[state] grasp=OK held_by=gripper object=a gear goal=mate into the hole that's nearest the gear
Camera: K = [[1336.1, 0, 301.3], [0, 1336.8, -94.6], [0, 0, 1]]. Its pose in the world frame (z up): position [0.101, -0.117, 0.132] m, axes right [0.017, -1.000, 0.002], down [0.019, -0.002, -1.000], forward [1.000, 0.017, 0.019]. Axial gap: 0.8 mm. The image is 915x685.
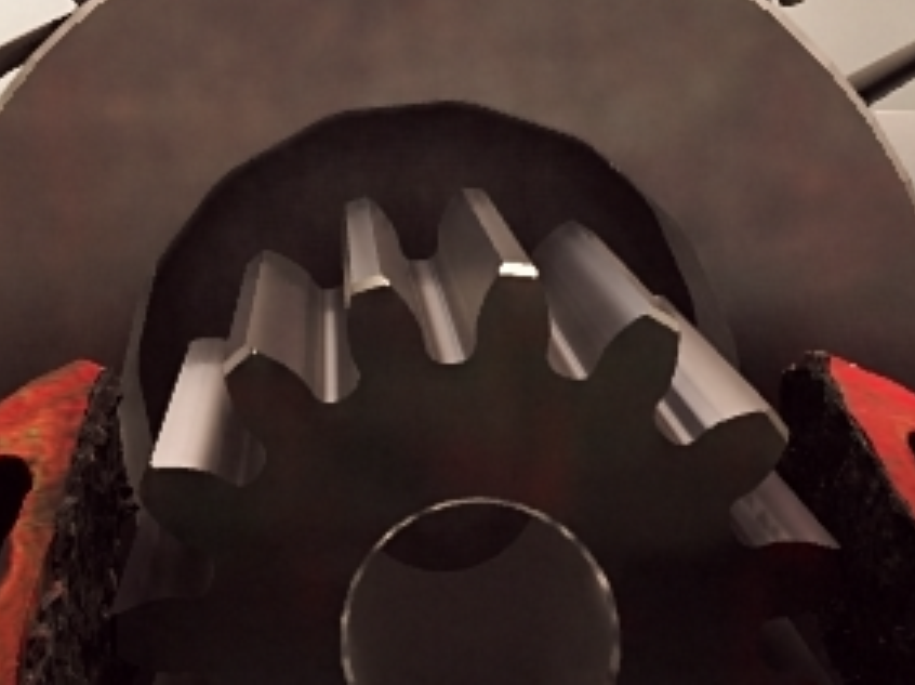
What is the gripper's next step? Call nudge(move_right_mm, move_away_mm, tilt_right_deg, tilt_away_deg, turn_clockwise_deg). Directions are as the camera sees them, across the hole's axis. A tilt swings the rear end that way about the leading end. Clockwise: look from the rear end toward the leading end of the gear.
nudge(0.0, -3.9, 0, 1, 0)
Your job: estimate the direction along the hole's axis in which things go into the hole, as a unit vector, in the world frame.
[1.00, 0.00, 0.00]
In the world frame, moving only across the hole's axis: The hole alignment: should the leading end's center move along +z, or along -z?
+z
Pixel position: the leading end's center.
(441, 467)
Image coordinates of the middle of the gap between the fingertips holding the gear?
(446, 484)
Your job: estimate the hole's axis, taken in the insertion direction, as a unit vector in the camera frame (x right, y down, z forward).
[0.02, 0.02, 1.00]
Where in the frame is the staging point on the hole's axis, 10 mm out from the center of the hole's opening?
(440, 466)
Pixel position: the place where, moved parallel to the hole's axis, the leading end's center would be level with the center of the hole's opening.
(440, 463)
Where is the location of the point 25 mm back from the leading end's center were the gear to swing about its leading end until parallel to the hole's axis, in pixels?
(479, 643)
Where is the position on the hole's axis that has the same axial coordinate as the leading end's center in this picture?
(429, 417)
